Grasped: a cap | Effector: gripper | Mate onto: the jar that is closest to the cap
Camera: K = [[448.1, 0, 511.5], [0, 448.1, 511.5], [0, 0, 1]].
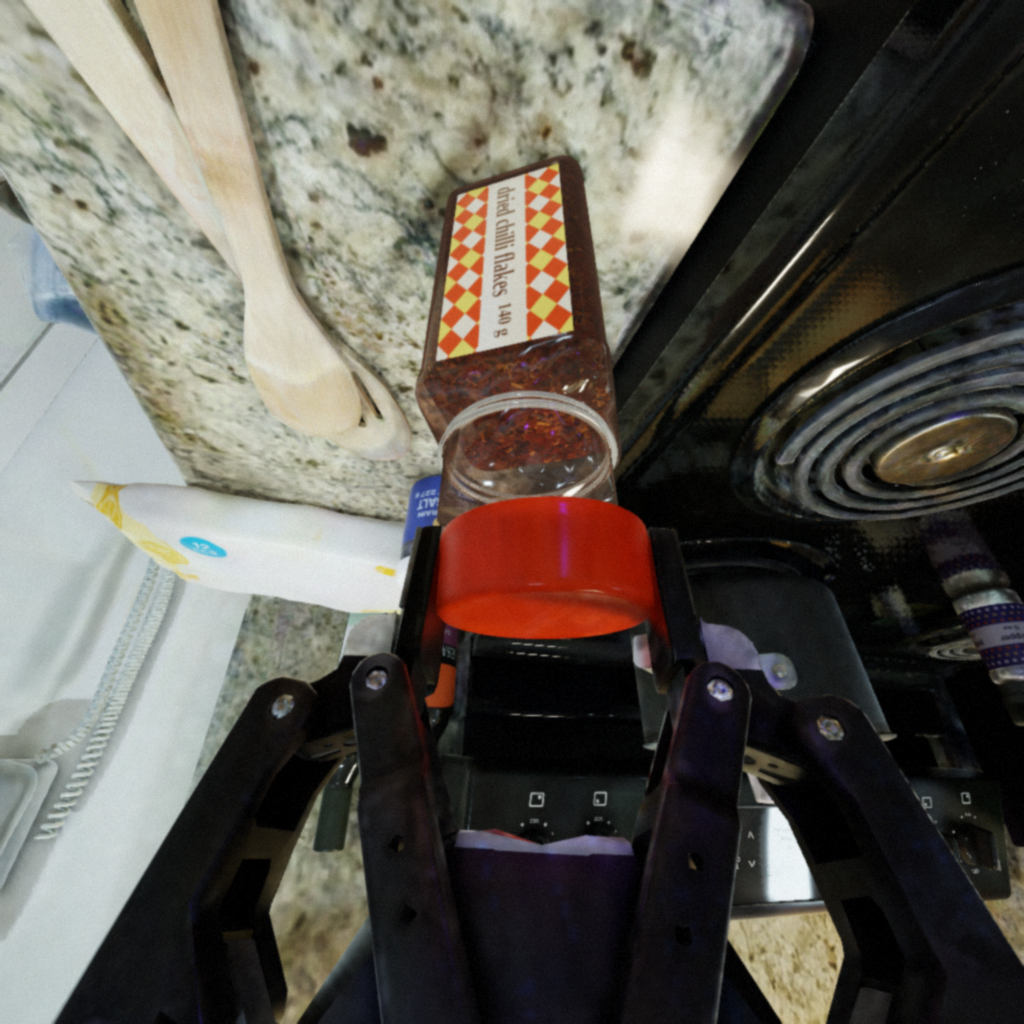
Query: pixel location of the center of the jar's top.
(527, 523)

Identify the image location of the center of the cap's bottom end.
(542, 541)

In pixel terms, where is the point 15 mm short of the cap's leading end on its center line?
(543, 593)

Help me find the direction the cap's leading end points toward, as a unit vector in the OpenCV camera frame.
[0.01, -0.90, 0.44]

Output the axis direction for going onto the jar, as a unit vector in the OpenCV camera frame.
[0.01, -0.86, 0.51]

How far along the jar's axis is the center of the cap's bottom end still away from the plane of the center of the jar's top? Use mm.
4.4 mm

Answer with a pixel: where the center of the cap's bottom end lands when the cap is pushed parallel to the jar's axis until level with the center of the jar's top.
(541, 527)

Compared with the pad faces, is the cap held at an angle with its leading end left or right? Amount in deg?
Left, 1°

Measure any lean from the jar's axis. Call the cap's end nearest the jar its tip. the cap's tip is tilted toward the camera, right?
yes

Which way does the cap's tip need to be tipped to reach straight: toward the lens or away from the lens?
Away from the lens, by 4°.

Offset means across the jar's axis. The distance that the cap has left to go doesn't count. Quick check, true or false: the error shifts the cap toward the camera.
False

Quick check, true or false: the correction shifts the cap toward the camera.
True
